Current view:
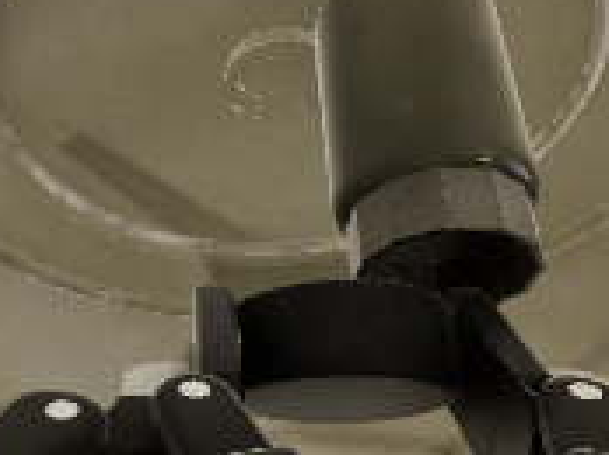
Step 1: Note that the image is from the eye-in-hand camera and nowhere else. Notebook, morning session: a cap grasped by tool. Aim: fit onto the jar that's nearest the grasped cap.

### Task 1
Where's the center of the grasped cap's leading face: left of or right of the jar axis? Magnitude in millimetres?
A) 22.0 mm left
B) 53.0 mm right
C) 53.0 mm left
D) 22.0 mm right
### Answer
A
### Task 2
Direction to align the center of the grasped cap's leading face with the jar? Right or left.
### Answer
right
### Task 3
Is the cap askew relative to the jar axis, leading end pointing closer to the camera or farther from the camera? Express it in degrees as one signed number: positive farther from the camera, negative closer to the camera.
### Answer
-9
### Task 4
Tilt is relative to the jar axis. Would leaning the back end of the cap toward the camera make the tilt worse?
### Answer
No
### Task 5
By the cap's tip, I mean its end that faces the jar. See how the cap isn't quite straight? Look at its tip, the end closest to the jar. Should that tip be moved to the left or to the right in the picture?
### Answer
Left
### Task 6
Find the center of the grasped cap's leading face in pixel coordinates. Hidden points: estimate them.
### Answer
[336, 314]
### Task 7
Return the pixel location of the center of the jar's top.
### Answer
[447, 276]
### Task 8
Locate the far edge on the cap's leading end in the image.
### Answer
[347, 344]
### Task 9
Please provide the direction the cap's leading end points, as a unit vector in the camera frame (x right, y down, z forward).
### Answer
[0.01, -0.92, 0.40]
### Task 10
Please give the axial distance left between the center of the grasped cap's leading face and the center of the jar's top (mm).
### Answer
8.2
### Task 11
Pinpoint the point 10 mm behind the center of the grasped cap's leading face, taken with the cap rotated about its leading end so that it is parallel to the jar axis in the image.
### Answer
[341, 362]
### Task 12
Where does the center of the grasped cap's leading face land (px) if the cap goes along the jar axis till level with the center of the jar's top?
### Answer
[332, 277]
